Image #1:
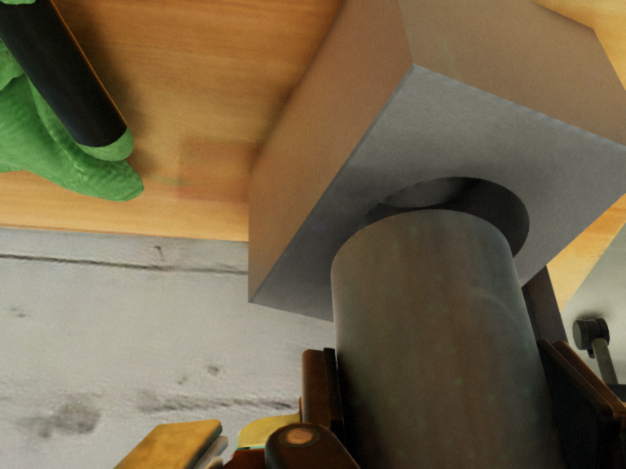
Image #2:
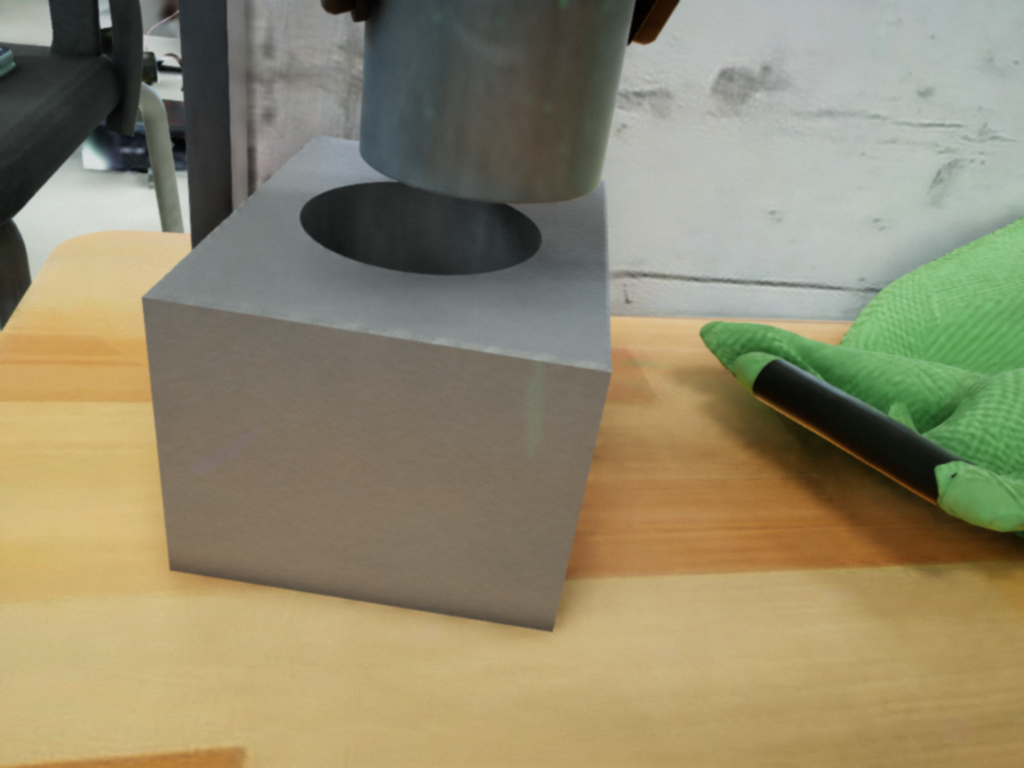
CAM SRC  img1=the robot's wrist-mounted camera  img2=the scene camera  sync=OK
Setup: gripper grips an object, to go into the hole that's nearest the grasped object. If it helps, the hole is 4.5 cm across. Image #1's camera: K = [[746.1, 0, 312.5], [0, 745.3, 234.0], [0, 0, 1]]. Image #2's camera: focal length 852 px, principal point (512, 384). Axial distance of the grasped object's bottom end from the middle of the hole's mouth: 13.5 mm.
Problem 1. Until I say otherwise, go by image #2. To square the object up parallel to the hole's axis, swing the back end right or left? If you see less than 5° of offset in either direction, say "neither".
neither

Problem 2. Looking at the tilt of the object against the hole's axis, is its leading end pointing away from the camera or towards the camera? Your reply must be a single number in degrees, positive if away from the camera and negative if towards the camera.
-1.2

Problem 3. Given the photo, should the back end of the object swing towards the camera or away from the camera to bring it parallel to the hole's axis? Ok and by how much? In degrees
Towards, 1.2°

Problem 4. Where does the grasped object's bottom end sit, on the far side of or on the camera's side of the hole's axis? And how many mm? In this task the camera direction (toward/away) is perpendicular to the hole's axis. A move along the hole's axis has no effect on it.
Camera's side, 2.6 mm
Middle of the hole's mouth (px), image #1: (440, 239)
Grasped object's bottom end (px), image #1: (419, 268)
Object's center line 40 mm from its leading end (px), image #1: (446, 423)
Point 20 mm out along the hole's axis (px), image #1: (454, 302)
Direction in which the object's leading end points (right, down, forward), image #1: [-0.04, -0.77, 0.64]
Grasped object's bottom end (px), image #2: (481, 163)
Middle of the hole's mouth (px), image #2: (423, 223)
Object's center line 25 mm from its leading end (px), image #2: (499, 12)
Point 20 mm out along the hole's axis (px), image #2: (432, 115)
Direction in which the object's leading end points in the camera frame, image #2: [-0.13, 0.85, 0.50]
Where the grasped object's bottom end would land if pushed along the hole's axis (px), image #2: (473, 234)
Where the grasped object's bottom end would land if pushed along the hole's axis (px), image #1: (412, 226)

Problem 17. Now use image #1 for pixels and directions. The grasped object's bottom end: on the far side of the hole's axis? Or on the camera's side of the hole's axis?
Camera's side
